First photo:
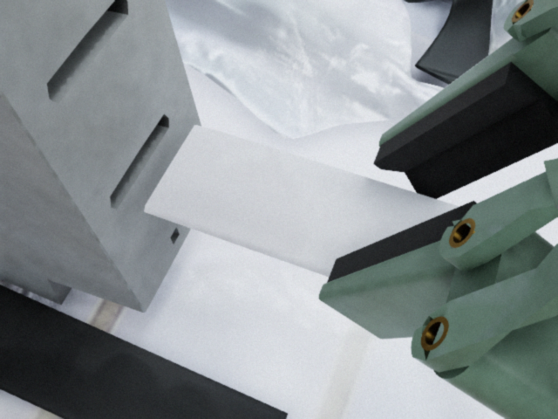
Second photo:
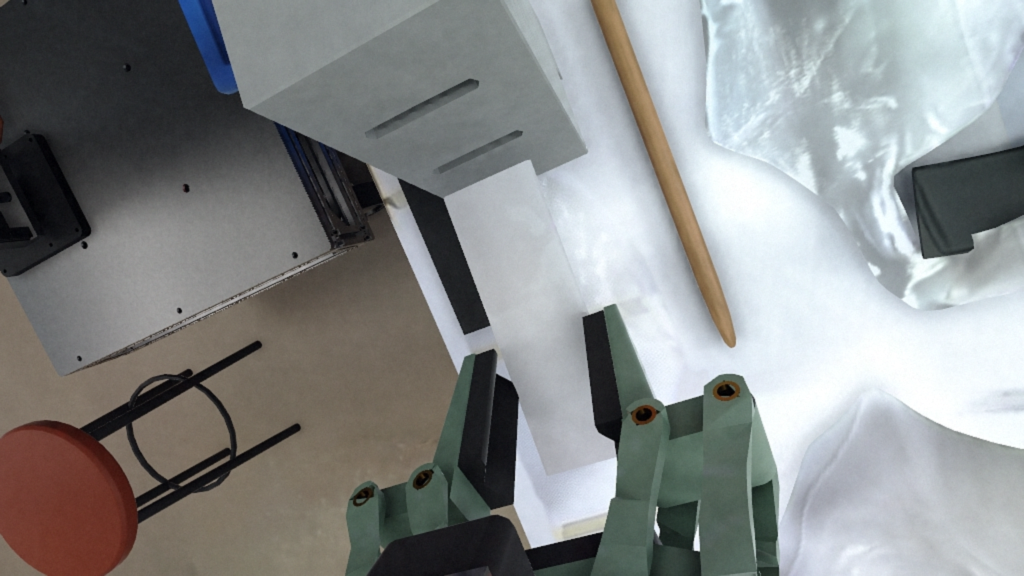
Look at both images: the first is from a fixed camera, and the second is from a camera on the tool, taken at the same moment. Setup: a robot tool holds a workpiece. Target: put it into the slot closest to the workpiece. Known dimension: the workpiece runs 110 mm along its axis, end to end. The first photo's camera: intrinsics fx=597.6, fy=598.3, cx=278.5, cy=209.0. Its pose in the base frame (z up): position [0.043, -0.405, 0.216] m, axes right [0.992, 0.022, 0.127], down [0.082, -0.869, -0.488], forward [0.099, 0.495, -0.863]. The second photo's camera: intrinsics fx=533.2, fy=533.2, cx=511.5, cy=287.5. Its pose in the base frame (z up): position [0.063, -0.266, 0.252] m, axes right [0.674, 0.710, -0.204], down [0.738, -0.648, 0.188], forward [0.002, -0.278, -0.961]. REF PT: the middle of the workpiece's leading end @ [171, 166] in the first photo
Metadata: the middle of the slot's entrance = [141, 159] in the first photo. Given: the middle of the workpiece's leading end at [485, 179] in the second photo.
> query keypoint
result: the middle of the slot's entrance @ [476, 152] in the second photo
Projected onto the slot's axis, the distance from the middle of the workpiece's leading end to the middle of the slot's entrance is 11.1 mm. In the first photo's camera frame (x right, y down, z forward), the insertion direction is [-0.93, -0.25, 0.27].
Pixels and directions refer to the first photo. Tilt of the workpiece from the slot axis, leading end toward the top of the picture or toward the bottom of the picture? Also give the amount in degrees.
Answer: 3° up
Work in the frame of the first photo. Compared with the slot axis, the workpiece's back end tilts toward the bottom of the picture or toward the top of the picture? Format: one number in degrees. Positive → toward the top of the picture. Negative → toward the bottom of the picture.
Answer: -3
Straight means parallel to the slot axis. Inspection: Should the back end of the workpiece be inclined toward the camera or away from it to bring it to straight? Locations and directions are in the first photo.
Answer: The back end should be inclined 4° toward the camera.
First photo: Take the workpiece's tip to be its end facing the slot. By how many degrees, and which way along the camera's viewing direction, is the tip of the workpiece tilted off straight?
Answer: 4° toward the camera
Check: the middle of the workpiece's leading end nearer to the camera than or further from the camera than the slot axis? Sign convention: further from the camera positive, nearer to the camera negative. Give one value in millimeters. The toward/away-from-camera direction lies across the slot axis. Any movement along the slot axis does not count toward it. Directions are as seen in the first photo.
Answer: -0.6
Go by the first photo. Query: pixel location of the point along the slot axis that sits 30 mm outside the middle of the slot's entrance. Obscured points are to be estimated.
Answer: [226, 182]
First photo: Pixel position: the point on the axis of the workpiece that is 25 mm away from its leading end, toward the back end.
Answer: [245, 190]
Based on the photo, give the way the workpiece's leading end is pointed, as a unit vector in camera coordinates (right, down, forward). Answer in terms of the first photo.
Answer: [-0.93, -0.31, 0.20]
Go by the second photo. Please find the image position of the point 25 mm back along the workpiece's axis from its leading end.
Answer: [509, 242]
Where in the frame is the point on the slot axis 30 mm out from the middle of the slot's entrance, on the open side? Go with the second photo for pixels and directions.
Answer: [503, 227]
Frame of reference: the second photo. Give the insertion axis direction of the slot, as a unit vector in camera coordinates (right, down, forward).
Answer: [-0.33, -0.94, 0.13]
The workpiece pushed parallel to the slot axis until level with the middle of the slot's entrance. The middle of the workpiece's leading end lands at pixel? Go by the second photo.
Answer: [476, 152]
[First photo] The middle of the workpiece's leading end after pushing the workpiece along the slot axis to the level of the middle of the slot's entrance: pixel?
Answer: [140, 158]
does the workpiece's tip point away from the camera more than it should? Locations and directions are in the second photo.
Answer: no
